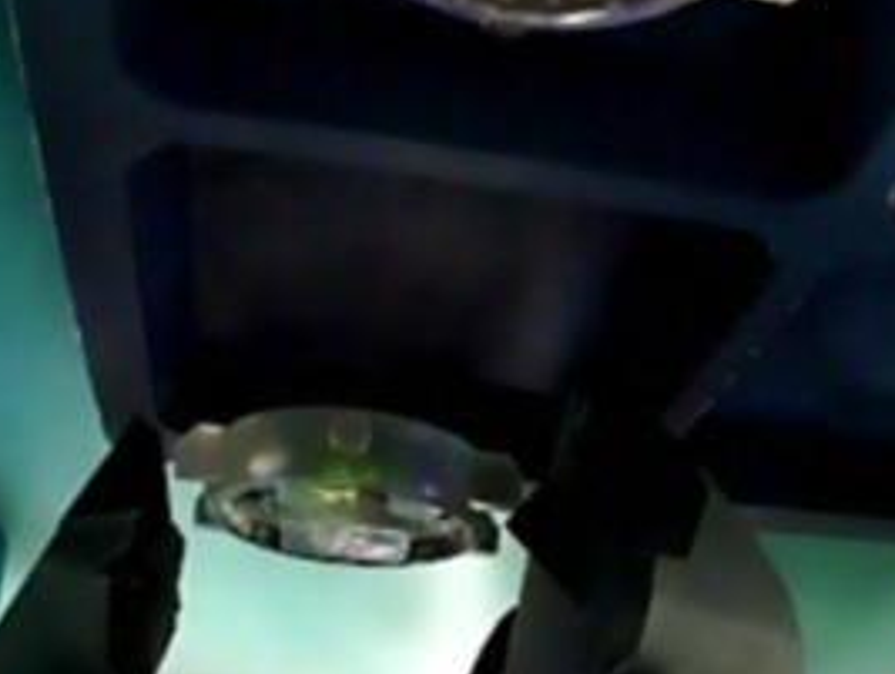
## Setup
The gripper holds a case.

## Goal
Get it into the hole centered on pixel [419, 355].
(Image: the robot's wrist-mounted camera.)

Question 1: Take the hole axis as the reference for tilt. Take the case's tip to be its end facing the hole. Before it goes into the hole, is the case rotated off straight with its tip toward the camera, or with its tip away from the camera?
It's rotated with its tip toward the camera.

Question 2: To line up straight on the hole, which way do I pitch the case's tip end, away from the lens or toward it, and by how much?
Away from the lens, 2°

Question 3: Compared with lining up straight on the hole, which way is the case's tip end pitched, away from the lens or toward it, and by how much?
Toward the lens, 2°

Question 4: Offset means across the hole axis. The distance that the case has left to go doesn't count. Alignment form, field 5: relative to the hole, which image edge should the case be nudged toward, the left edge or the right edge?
Right edge

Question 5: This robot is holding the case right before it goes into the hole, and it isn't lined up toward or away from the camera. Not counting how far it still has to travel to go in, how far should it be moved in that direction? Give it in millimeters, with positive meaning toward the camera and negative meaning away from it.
+24.9 mm

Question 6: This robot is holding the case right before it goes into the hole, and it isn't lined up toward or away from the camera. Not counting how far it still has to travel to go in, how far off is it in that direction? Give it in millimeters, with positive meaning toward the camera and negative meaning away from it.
-24.9 mm
